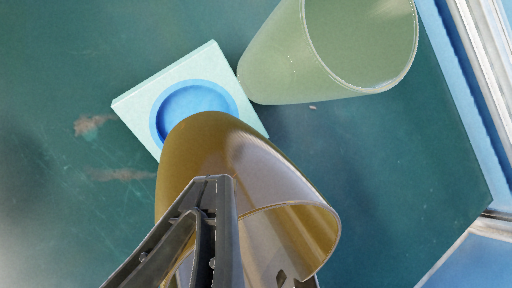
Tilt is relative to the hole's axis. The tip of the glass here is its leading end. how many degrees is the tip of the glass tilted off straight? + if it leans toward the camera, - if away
+13°
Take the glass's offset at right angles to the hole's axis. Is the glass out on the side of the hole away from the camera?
No
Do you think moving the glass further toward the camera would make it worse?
Yes
